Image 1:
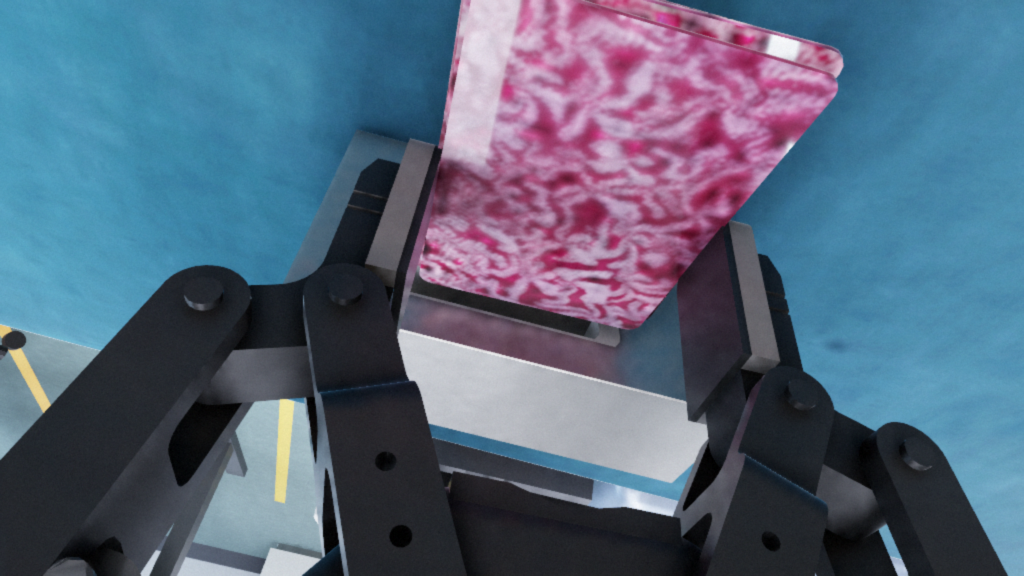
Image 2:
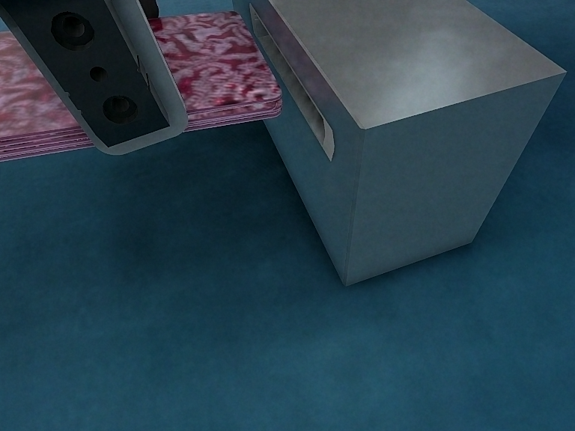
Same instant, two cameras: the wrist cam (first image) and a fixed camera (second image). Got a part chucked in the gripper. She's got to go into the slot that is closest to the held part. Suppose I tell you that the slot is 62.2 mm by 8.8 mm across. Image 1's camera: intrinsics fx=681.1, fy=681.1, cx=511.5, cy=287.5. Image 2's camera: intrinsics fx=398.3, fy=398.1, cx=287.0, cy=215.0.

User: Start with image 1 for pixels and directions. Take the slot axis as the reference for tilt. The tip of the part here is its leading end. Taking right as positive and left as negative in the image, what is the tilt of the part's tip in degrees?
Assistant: -2°

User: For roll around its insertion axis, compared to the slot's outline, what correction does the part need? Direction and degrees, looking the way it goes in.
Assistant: Clockwise 2°

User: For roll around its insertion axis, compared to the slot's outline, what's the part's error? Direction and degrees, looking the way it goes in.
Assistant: Counterclockwise 2°

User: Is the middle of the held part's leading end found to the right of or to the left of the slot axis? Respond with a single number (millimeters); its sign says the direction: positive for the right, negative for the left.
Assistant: 11.1

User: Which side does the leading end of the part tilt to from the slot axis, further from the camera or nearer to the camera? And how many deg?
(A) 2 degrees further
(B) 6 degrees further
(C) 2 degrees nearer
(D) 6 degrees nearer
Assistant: B

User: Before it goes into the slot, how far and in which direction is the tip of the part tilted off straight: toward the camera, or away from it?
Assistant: 6° away from the camera
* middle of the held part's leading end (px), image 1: (530, 297)
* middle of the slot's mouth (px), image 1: (484, 296)
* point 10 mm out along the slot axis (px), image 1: (491, 273)
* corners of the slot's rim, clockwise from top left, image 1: (372, 253), (600, 312), (597, 339), (362, 279)
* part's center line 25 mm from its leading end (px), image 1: (555, 244)
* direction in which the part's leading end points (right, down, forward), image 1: [-0.20, 0.49, 0.85]
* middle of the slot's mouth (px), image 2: (284, 71)
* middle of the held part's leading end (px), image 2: (258, 56)
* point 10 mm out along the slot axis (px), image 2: (252, 79)
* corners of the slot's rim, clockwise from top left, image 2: (254, 10), (325, 122), (324, 149), (257, 36)
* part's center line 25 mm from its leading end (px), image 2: (177, 66)
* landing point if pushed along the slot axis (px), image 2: (273, 52)
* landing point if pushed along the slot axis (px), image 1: (526, 307)

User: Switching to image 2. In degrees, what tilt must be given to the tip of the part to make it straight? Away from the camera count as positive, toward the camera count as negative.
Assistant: -2°

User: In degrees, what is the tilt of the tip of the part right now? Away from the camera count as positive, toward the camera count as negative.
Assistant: +2°
